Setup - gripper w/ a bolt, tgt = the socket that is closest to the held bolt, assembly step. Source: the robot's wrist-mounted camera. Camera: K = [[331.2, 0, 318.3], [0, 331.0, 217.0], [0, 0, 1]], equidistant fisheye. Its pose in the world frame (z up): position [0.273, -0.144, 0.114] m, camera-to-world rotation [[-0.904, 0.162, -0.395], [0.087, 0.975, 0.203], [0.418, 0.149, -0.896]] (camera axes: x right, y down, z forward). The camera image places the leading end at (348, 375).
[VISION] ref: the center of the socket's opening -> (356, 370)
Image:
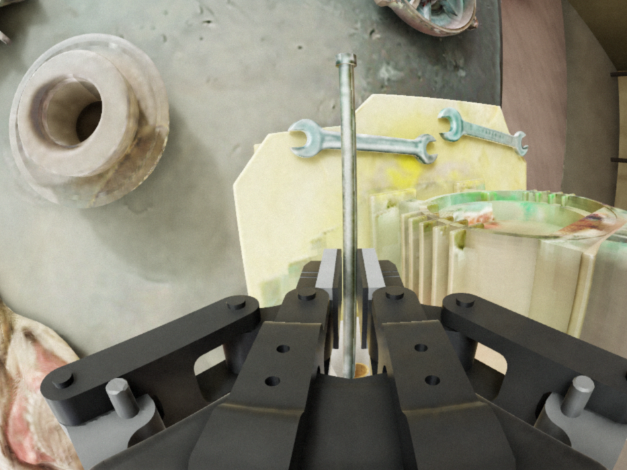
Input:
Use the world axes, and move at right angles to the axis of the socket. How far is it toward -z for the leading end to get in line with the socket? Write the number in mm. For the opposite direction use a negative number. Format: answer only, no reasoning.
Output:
3.4
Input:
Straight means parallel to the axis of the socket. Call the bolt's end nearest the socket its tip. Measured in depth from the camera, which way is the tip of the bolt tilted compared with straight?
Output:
Toward the camera
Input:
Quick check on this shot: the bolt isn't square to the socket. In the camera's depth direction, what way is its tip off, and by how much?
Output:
Toward the camera, 2°
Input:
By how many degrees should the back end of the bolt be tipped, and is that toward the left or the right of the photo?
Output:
3°, toward the left.
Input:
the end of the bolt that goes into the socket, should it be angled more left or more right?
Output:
right
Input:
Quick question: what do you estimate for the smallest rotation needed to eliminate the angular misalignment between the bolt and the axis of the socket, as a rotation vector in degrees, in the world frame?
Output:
[-1, 0, 4]
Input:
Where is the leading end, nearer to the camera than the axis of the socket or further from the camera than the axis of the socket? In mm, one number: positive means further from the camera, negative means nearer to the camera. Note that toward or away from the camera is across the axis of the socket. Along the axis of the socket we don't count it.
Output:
-5.8
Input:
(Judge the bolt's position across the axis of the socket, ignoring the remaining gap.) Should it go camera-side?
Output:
No.
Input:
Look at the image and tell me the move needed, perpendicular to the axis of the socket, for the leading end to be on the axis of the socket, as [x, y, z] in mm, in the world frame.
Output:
[-5.9, 0.0, -3.4]
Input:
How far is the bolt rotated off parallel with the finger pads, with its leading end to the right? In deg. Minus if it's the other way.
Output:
0
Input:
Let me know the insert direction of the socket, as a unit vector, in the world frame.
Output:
[0.00, 1.00, 0.00]
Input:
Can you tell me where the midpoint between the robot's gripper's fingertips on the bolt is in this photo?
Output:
(349, 278)
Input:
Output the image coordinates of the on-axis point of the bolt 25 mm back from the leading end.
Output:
(349, 329)
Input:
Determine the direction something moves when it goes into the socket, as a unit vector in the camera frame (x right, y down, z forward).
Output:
[0.09, 0.98, 0.20]
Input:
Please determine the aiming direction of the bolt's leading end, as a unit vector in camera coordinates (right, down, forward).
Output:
[0.02, 0.99, 0.16]
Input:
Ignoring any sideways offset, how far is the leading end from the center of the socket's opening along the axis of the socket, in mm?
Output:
1.7 mm
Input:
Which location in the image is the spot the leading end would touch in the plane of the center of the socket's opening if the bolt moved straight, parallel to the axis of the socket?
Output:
(348, 378)
